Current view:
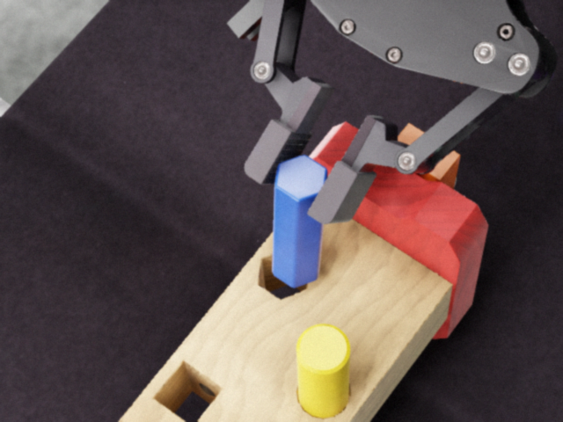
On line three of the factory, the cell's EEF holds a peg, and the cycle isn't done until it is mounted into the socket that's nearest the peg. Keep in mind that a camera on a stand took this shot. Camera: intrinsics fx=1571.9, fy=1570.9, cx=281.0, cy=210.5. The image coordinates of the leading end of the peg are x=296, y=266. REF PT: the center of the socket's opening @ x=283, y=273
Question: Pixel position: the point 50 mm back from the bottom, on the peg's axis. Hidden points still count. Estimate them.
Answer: x=300, y=184

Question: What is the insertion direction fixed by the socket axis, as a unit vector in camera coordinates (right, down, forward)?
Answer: [0.03, 0.43, 0.90]

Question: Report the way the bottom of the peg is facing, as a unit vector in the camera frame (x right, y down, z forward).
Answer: [-0.02, 0.52, 0.86]

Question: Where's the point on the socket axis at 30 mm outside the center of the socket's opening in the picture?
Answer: x=280, y=234

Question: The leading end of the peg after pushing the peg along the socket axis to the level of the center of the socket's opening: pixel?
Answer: x=296, y=269

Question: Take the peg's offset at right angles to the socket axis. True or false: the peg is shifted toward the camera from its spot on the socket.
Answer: False

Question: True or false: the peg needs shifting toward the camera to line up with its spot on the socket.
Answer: True

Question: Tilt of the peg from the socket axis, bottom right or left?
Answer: Left

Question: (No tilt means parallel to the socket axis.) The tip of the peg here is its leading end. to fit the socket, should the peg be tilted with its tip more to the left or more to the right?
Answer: right

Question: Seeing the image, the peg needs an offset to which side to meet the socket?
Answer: The left

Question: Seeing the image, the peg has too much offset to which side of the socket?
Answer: The right
